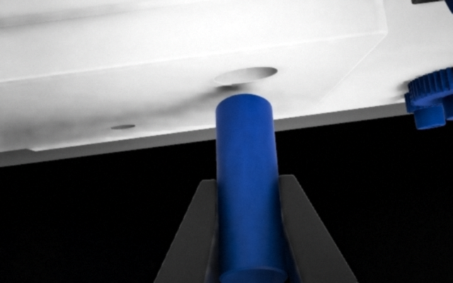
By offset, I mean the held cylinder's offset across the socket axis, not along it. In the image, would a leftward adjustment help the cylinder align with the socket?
No

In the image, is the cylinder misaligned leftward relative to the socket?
Yes

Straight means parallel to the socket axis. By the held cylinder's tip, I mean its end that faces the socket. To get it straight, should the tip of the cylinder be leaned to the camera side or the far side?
Lean it 27° to the camera side.

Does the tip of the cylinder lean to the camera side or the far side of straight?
It leans to the far side, by 27°.

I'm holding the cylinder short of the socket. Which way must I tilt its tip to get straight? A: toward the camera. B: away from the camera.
A

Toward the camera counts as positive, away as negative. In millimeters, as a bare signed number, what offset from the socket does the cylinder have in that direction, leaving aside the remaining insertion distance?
-11

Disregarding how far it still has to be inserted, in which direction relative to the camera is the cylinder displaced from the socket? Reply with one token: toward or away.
away

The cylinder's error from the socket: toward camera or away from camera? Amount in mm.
Away from camera, 11 mm.

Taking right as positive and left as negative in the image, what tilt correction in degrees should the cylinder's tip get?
-4°

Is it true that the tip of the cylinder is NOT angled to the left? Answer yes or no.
yes

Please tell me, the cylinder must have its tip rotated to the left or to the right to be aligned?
To the left.
